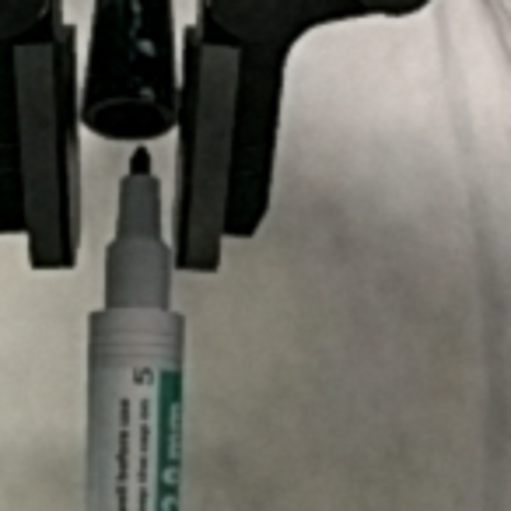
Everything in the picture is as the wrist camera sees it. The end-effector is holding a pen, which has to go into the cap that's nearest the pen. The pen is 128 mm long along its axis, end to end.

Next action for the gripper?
Swing the pen's back end 9° toward the viewer, pivoting on its leading end. Shift the pen 2 mm to the left and 8 mm toward the viewer. Then guide it straight in.
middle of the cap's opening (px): (129, 119)
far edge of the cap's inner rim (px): (129, 136)
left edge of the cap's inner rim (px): (94, 119)
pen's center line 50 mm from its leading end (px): (134, 420)
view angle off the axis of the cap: 59°
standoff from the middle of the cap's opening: 1 mm
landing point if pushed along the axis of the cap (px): (141, 141)
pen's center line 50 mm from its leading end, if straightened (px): (133, 415)
